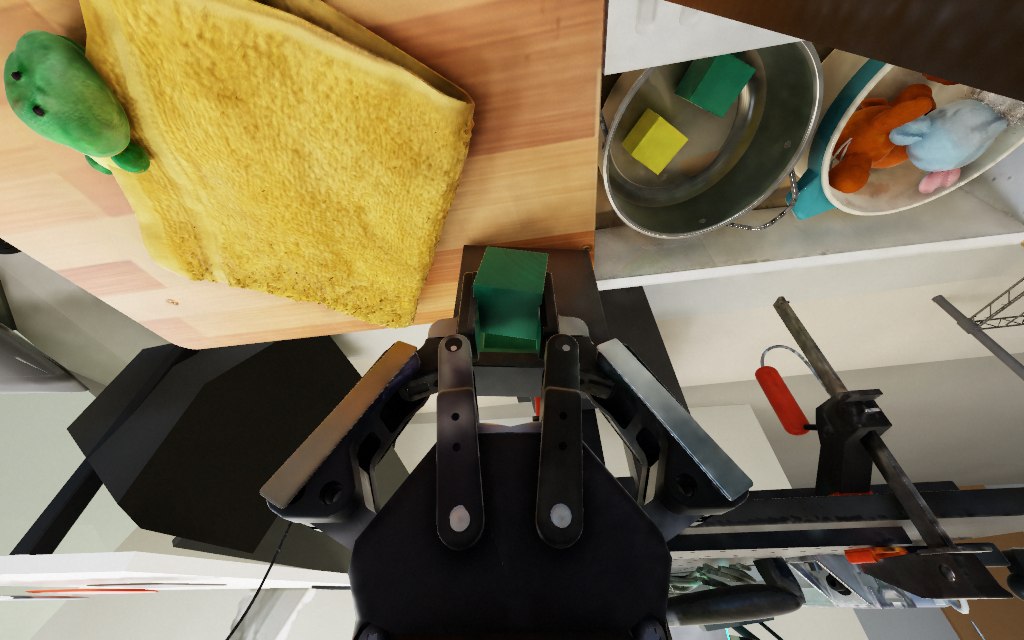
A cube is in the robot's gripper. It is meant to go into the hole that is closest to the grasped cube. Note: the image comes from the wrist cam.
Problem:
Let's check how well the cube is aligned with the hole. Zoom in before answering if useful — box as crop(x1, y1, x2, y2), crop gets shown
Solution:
crop(410, 240, 590, 420)
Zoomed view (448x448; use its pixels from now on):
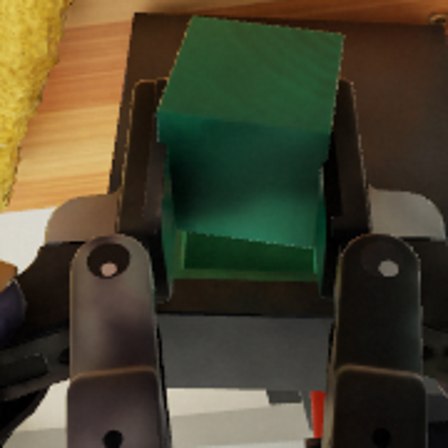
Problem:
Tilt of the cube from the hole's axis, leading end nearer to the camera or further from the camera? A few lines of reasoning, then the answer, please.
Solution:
Leading end at (250, 186)
20 mm back along its center line: (253, 109)
If it were straight, that would be at (255, 115)
The difference has a component of 5.2 px further from the camera
At about 3.8 px/mm, that's 5.2 / 3.8 = 1.4 mm
Its rear end leans asin(1.4 / 20) = 4° that way, so its leading end points nearer to the camera
Final answer: Nearer
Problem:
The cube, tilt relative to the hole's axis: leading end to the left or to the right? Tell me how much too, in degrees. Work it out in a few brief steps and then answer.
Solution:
Leading end at (250, 186)
20 mm back along its center line: (253, 109)
If it were straight, that would be at (255, 115)
The difference has a component of 2.3 px to the left
At about 5.45 px/mm, that's 2.3 / 5.45 = 0.4 mm
Its rear end leans asin(0.4 / 20) = 1° that way, so its leading end points to the right
Final answer: Right, 1 degree
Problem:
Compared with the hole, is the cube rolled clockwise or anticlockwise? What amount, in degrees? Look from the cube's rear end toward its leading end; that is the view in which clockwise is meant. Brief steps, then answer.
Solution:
Across its leading end, its midline runs from (179, 176) to (322, 196)
Matched to the hole, that would run from (177, 184) to (322, 187)
So it's rolled about 9° clockwise
Final answer: Clockwise, 9 degrees
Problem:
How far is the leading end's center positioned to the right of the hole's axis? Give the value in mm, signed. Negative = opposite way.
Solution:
-1.1
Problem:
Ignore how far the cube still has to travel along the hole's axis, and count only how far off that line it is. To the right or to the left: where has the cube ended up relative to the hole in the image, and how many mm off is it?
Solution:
To the left, 1.1 mm
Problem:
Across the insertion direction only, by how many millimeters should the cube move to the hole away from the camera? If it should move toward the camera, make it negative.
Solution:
+9.0 mm
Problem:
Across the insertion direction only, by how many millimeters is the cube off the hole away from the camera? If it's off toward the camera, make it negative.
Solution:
-9.0 mm
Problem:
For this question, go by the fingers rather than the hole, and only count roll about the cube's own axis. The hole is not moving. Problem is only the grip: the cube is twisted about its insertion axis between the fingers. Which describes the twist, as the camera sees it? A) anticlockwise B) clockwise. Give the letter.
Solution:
B
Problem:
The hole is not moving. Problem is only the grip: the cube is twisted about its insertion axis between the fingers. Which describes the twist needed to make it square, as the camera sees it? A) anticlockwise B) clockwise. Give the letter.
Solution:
A
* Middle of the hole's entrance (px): (253, 213)
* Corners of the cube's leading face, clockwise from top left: (193, 129), (328, 147), (314, 251), (162, 229)
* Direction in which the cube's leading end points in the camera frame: [-0.04, 0.69, 0.72]
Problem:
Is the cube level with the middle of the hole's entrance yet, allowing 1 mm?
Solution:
No
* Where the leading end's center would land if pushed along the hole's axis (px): (245, 244)
